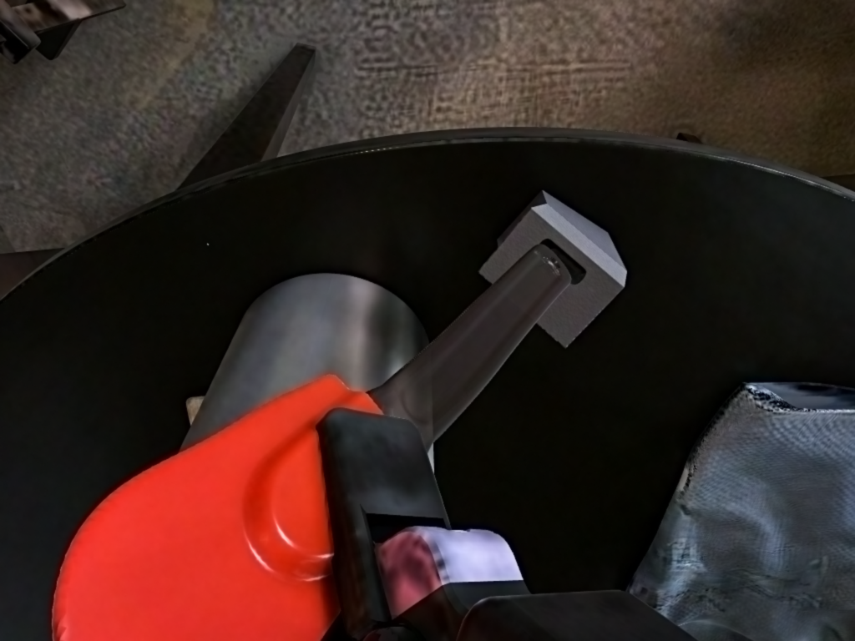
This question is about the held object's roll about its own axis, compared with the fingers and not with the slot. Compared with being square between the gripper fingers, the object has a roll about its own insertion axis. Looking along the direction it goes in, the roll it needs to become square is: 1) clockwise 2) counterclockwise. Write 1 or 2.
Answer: 2
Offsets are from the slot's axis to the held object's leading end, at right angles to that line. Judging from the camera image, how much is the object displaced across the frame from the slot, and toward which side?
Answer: 2 mm toward the left
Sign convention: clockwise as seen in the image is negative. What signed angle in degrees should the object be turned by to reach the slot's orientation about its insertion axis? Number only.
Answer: 9
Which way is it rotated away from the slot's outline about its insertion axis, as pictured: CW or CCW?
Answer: CW
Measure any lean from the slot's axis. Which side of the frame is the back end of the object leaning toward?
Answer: Left
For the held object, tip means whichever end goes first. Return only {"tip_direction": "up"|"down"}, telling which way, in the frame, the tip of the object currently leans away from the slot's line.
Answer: {"tip_direction": "up"}
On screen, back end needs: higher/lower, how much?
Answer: Higher, 5°
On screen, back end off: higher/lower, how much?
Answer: Lower, 5°
